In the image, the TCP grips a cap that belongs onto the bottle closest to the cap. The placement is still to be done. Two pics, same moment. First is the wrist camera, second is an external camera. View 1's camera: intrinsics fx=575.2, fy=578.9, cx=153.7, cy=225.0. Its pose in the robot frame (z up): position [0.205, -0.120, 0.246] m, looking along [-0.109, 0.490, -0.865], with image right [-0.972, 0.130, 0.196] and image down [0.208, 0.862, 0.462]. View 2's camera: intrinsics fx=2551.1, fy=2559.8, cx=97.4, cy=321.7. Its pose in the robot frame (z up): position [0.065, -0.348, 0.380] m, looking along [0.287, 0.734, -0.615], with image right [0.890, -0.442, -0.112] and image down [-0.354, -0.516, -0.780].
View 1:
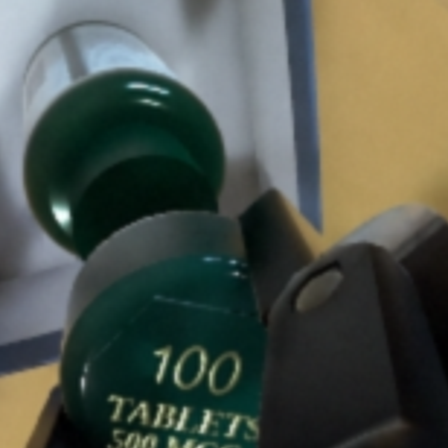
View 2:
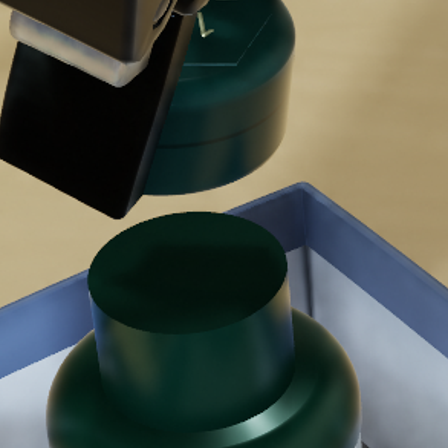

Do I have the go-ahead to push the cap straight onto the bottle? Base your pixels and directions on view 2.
No. Swing the cap's tail end 7.5° left, pivoting on its leading end. Shift the cap 2 mm right and 3 mm toward the camera. Then guide it straight on.
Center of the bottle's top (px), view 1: (147, 225)
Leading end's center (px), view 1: (182, 315)
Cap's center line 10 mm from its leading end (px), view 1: (190, 351)
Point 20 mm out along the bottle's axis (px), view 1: (168, 277)
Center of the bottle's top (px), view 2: (187, 270)
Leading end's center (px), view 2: (154, 119)
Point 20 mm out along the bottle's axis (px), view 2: (174, 164)
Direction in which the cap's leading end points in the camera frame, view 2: [-0.02, 0.77, 0.64]
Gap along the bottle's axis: 26 mm
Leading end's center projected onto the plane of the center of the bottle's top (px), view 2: (171, 259)
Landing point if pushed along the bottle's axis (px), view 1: (153, 241)
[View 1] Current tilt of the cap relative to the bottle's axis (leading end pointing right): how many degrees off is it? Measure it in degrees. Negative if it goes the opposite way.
5.3
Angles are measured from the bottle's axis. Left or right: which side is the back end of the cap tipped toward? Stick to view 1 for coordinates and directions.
Left
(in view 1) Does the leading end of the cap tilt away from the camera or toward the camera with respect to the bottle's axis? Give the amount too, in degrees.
Away, 5.6°
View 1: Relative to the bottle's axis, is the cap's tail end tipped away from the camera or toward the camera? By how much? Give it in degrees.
Toward, 5.6°
